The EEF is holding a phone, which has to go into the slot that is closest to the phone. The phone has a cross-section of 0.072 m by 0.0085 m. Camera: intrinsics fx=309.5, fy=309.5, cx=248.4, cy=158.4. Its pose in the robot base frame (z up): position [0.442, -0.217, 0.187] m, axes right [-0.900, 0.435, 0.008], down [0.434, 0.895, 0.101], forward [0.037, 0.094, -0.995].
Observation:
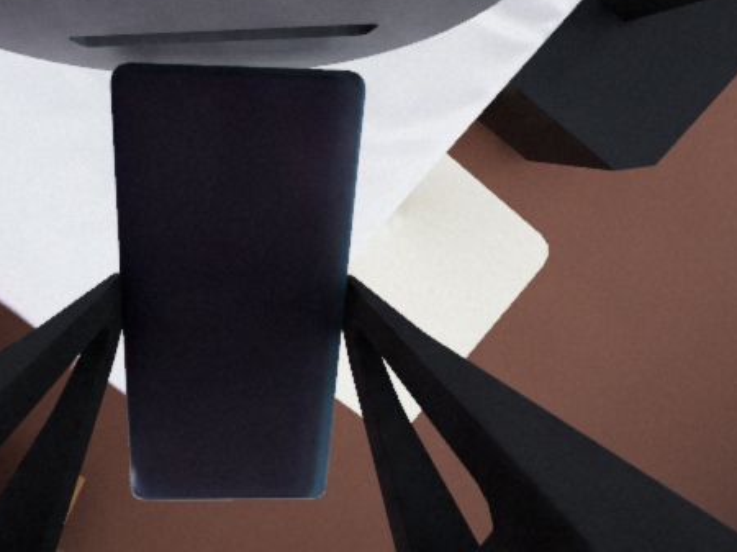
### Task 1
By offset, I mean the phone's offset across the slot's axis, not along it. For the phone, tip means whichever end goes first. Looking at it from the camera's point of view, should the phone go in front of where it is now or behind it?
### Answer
front
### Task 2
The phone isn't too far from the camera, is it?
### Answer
Yes, it is.
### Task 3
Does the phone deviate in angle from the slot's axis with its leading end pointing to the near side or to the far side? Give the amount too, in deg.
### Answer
Near side, 5 degrees
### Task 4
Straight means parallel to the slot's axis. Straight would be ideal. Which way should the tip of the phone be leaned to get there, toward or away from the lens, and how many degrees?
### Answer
Away from the lens, 5°
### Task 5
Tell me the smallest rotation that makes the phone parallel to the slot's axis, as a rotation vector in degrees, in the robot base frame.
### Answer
[5, -2, 4]
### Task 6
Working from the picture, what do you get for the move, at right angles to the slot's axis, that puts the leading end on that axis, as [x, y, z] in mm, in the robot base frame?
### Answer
[3.0, -1.3, 12.1]
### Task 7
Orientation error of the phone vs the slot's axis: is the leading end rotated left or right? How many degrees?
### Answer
Right, 4 degrees
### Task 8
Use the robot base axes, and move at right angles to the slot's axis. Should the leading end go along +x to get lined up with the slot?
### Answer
Yes
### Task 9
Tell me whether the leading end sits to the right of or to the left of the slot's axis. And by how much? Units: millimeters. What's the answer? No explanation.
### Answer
Right, 3.6 mm
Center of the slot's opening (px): (224, 36)
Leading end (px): (240, 66)
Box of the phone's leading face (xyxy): [113, 60, 363, 72]
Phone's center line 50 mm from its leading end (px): (235, 231)
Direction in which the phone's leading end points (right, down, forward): [0.03, -0.98, -0.19]
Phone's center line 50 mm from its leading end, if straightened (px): (247, 236)
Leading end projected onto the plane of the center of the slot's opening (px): (239, 48)
